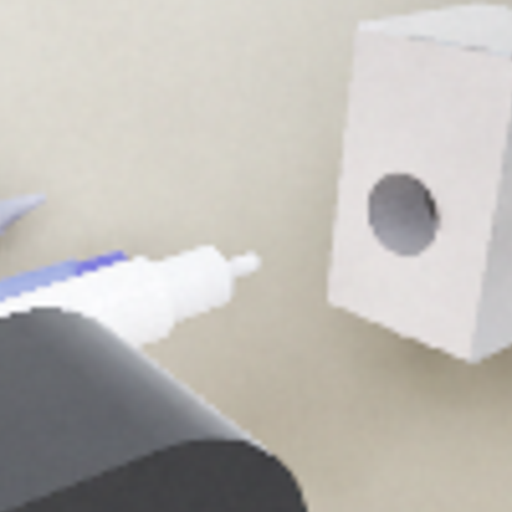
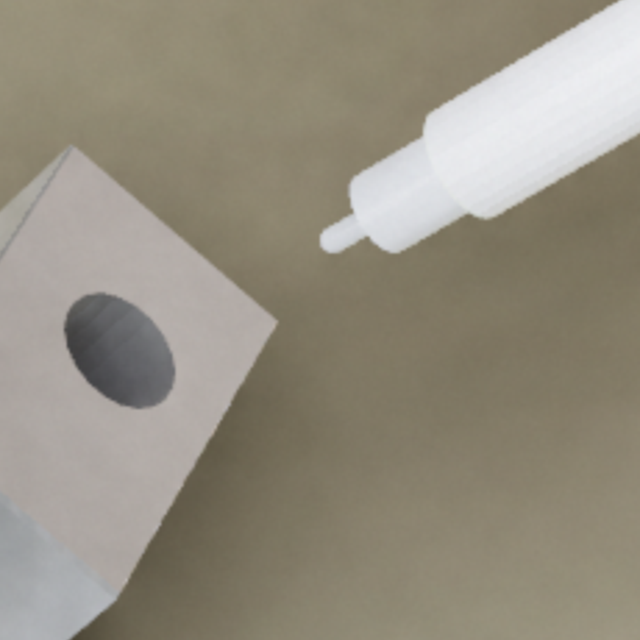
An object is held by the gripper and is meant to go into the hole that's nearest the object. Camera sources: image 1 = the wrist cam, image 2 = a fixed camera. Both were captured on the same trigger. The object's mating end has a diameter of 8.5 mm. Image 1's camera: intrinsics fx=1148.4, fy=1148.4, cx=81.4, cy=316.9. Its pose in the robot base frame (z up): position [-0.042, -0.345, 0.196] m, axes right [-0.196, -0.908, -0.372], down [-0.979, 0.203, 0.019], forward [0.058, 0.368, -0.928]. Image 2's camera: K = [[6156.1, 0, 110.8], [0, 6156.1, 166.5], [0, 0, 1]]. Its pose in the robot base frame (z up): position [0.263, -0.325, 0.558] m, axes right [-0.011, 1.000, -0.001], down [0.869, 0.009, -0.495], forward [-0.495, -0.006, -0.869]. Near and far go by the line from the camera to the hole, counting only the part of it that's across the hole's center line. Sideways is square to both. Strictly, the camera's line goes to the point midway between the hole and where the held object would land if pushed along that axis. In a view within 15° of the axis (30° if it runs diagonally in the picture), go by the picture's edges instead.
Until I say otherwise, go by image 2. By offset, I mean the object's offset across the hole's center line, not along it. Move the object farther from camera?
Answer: No
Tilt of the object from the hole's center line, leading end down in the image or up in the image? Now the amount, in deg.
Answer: up, 9.7°
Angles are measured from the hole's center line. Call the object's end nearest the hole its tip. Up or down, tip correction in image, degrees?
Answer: Down 9.7°
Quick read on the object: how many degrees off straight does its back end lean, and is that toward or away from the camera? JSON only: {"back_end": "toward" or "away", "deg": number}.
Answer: {"back_end": "away", "deg": 10.0}
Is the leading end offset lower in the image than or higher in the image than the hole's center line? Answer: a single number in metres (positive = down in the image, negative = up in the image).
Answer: 0.0056
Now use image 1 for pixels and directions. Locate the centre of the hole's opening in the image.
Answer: (402, 214)
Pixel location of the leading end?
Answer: (256, 261)
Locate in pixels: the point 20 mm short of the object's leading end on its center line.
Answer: (138, 301)
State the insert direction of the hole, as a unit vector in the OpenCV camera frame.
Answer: [0.78, -0.26, 0.57]
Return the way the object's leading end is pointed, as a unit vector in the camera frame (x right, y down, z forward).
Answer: [0.88, -0.30, 0.35]
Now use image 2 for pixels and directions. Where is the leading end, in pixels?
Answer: (323, 245)
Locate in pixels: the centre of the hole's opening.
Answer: (120, 350)
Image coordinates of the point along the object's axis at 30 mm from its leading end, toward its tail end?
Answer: (559, 107)
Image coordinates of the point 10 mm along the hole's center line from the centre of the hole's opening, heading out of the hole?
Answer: (176, 300)
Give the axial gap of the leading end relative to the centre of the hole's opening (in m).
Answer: 0.0248 m
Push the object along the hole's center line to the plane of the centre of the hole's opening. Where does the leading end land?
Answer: (181, 370)
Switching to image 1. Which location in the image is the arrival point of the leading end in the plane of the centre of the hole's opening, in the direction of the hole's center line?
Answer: (365, 225)
